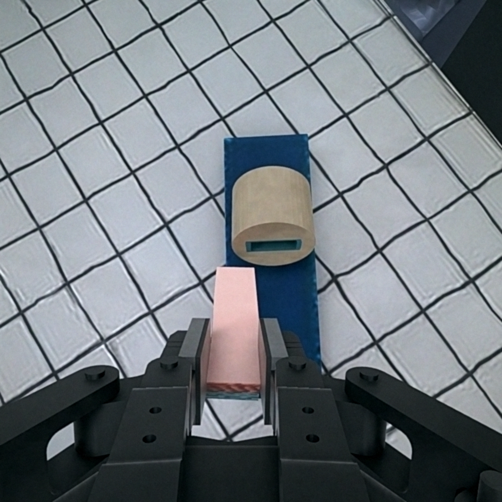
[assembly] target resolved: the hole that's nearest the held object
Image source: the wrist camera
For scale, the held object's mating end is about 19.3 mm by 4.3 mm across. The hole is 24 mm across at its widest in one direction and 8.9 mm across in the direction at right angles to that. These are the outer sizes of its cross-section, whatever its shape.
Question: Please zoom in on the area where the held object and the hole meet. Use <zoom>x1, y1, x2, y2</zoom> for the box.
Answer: <zoom>150, 180, 350, 380</zoom>
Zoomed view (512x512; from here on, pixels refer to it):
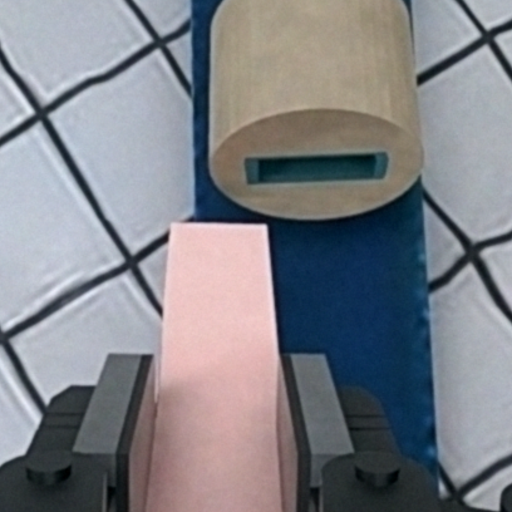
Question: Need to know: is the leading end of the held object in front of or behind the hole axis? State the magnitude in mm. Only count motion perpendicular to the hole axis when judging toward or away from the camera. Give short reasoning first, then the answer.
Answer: Leading end at [219, 230], hole at [316, 168]
Gap along the axis ≈ 11.8 mm
Pushed straight in, it lands at [219, 179]
Its miss has a component of 9.3 px away from the viewer
Scale that way ≈ 2.56 px/mm
Offset = 9.3 / 2.56 = 3.6 mm
=> 3.6 mm behind
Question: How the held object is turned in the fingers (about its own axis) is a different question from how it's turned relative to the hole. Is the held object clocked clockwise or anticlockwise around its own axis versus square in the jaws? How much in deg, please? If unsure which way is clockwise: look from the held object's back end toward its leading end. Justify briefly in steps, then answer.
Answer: Across its leading end, its midline runs from [171, 230] to [266, 231]
Square in the fingers, that would run from [171, 230] to [266, 231]
So it's rolled about 0°
=> 0°
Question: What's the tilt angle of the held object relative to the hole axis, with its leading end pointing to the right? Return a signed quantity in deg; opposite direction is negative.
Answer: -1
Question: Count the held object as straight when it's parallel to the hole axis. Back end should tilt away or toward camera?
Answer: away
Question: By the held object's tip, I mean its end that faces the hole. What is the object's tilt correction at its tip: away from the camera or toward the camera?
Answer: The tip needs 27° toward the camera.
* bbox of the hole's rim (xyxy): [255, 154, 377, 182]
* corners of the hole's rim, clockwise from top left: [255, 159], [377, 154], [375, 177], [258, 182]
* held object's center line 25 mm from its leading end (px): [217, 311]
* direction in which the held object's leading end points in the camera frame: [-0.02, -0.53, 0.85]
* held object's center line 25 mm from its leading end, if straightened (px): [218, 349]
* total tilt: 27°
